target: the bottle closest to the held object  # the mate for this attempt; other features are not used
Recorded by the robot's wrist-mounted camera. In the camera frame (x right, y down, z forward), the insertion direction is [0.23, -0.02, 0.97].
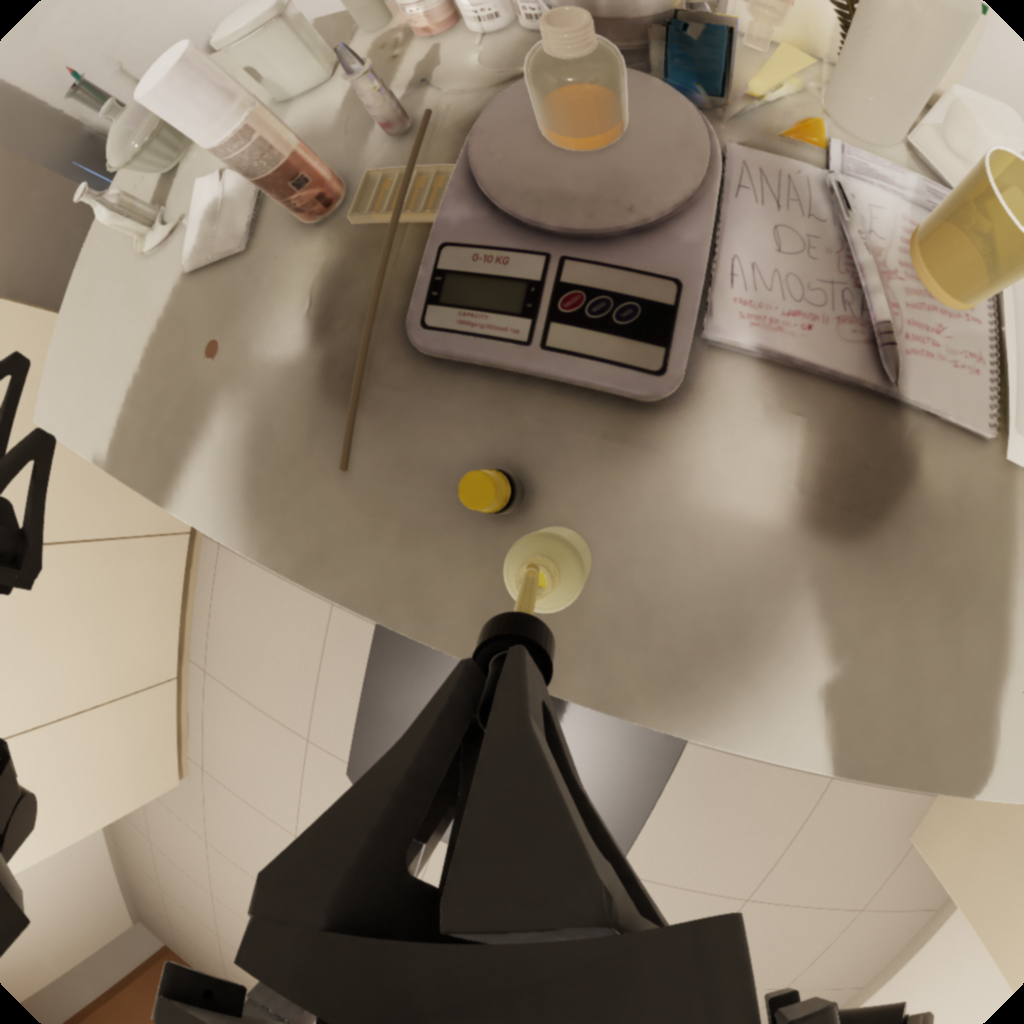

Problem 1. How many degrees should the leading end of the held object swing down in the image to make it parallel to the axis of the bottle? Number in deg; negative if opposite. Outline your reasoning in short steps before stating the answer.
Leading end at (533, 566)
50 mm back along its center line: (520, 626)
If it were straight, that would be at (503, 588)
The difference has a component of 38.6 px down in the image
At about 3.05 px/mm, that's 38.6 / 3.05 = 12.7 mm
Its rear end leans asin(12.7 / 50) = 15° that way, so its leading end points up in the image
Answer: 15
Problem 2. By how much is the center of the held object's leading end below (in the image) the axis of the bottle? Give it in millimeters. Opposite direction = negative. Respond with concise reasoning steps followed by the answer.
Leading end at (533, 566), bottle at (533, 582)
Gap along the axis ≈ 2.7 mm
Pushed straight in, it lands at (534, 565)
Its miss has a component of 16.8 px up in the image
Scale that way ≈ 2.33 px/mm
Offset = 16.8 / 2.33 = 7.2 mm
Answer: -7.2
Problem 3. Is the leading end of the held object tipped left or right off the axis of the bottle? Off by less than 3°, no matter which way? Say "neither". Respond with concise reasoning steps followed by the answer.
Leading end at (533, 566)
50 mm back along its center line: (520, 626)
If it were straight, that would be at (503, 588)
The difference has a component of 16.2 px right
At about 3.07 px/mm, that's 16.2 / 3.07 = 5.3 mm
Its rear end leans asin(5.3 / 50) = 6° that way, so its leading end points left
Answer: left
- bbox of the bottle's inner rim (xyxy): [520, 569, 546, 595]
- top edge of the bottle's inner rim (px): (533, 569)
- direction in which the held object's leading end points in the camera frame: [0.12, -0.28, 0.95]
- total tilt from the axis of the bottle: 16°
